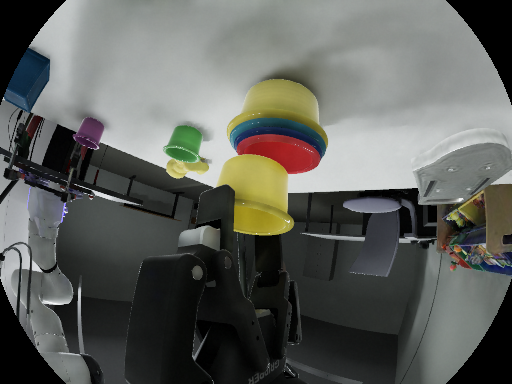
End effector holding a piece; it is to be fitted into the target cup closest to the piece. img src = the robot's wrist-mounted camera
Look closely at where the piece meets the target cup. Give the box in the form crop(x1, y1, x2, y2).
crop(140, 100, 330, 290)
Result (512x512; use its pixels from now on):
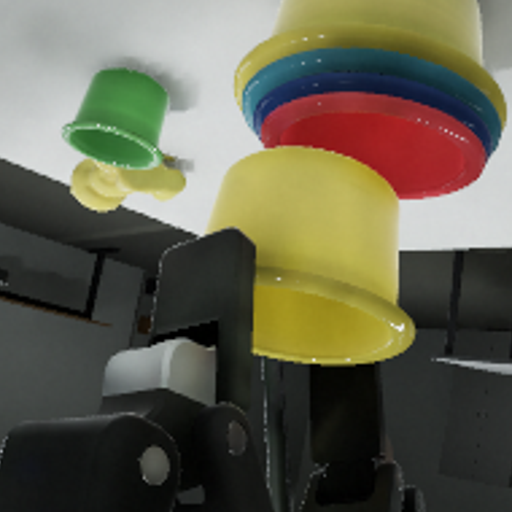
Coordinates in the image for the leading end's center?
(310, 198)
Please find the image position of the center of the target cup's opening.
(371, 161)
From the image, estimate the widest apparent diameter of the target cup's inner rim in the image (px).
189
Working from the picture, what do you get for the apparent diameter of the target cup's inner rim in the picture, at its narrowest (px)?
79
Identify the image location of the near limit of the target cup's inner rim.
(384, 116)
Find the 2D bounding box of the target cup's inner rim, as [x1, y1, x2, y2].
[278, 113, 465, 196]
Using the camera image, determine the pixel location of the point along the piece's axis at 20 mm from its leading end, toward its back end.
(299, 258)
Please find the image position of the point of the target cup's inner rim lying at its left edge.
(277, 147)
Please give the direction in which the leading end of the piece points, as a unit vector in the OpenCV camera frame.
[0.15, -0.87, 0.46]
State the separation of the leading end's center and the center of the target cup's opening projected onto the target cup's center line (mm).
15.2
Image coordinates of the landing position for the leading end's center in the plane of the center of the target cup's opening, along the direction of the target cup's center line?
(318, 152)
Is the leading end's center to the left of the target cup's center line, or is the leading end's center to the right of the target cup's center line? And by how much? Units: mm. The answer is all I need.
16.2 mm left
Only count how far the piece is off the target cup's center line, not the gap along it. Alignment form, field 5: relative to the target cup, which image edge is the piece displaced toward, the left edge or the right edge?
Left edge
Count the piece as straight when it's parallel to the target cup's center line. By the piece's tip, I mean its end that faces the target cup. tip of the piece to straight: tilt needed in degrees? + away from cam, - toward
-14°
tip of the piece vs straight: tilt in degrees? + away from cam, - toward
+14°
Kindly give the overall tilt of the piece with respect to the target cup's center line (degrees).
14
